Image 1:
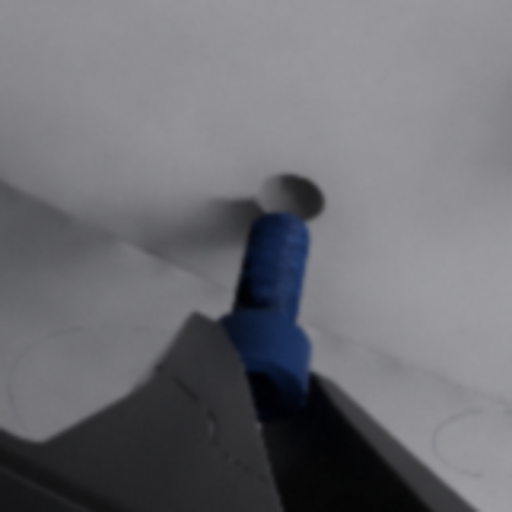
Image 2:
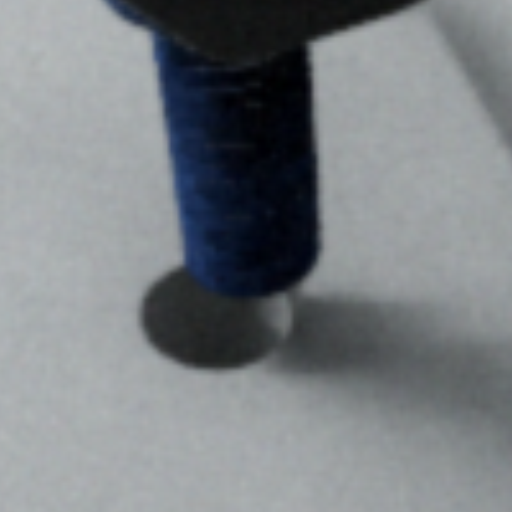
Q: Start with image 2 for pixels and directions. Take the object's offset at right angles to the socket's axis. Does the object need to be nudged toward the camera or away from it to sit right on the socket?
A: Toward it

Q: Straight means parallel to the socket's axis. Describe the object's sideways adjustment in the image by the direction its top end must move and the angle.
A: Right, 4°

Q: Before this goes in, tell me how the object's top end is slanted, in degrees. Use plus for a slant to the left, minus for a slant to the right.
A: +4°

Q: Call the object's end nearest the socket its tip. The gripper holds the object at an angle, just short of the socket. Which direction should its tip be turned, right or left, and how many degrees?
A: Left, 4 degrees

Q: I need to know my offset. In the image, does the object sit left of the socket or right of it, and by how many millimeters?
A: Right of it, 2.3 mm
